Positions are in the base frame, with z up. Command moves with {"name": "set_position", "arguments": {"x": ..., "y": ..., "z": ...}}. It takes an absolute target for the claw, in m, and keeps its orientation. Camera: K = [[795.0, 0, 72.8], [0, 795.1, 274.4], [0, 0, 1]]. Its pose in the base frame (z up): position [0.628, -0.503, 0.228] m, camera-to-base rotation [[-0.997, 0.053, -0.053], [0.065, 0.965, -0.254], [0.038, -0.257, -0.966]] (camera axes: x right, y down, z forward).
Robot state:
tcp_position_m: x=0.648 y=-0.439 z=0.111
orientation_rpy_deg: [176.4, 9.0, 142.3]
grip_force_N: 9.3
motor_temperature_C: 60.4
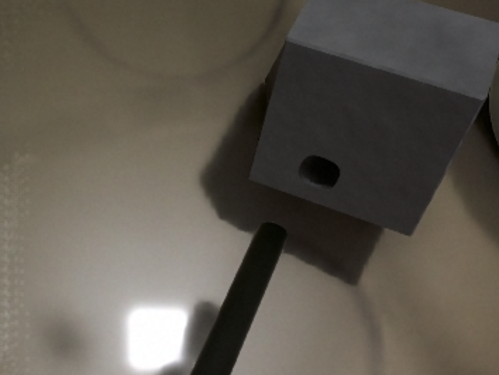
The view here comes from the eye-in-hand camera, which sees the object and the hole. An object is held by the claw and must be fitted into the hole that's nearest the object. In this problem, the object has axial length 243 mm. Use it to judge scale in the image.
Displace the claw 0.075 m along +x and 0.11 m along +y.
{"name": "set_position", "arguments": {"x": 0.723, "y": -0.329, "z": 0.111}}

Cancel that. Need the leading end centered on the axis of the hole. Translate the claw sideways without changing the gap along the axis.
{"name": "set_position", "arguments": {"x": 0.644, "y": -0.437, "z": 0.111}}
